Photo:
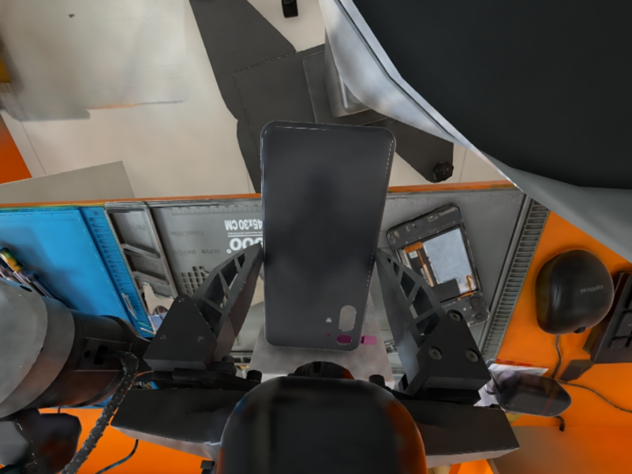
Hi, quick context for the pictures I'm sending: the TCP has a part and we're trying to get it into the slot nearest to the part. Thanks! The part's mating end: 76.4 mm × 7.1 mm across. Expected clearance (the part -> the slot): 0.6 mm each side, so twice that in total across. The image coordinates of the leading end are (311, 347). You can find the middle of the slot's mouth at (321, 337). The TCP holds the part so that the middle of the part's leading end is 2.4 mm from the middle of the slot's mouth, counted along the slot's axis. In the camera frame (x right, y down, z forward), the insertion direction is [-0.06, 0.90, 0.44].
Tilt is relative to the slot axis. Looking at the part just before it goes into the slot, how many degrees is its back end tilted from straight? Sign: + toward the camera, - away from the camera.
-2°

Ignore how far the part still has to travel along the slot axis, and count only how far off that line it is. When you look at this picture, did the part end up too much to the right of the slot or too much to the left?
left

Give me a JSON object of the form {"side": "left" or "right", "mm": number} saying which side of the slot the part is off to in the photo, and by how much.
{"side": "left", "mm": 7.0}

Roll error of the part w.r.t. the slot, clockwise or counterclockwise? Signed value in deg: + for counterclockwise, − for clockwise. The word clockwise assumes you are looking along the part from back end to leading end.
0

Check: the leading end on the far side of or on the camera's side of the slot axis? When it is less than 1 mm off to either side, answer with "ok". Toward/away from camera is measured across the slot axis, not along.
camera's side

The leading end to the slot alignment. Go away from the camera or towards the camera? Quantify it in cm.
away, 1.45 cm
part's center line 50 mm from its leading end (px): (315, 296)
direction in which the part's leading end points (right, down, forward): [-0.06, 0.91, 0.41]
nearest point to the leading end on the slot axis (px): (321, 334)
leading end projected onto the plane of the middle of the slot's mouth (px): (311, 349)
